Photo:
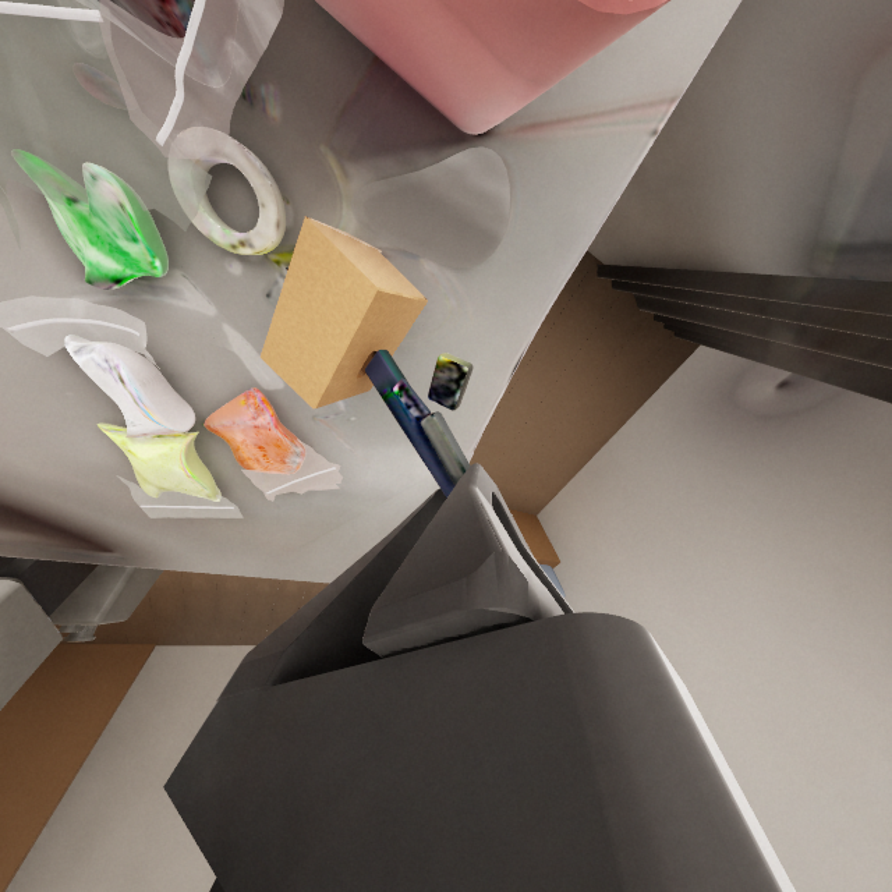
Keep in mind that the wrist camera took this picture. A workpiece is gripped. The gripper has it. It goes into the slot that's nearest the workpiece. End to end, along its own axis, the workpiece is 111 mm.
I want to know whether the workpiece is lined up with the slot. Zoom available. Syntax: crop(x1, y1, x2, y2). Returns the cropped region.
crop(320, 310, 490, 480)
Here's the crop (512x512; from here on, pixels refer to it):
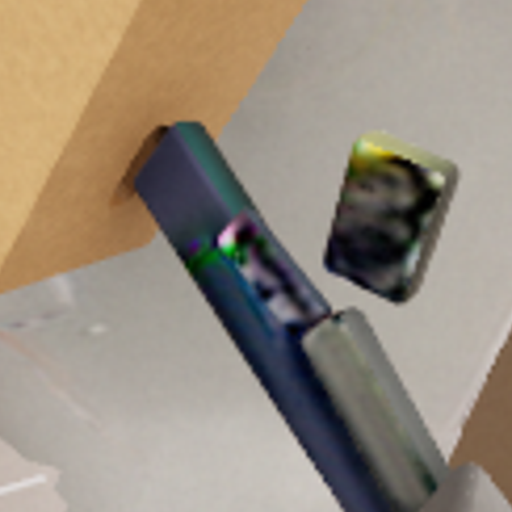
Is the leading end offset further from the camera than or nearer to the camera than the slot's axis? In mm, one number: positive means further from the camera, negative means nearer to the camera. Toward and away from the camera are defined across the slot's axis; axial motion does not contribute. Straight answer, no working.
-5
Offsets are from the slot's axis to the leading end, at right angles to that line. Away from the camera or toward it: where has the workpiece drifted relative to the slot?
Toward it
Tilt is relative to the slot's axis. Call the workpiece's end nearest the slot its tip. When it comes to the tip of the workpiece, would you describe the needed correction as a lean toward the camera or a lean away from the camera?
Toward
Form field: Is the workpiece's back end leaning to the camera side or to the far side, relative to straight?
The back end leans 3° to the camera side.
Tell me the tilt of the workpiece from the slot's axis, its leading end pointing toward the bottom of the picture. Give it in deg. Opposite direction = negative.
-13
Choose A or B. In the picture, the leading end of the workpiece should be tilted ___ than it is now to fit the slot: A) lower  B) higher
A
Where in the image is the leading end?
(162, 148)
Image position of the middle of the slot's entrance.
(141, 166)
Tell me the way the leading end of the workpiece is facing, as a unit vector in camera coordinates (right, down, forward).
[-0.53, -0.85, 0.03]
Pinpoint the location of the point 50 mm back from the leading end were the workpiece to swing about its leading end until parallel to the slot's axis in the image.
(417, 398)
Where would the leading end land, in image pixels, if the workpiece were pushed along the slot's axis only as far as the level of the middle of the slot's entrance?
(150, 135)
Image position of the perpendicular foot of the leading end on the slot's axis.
(153, 178)
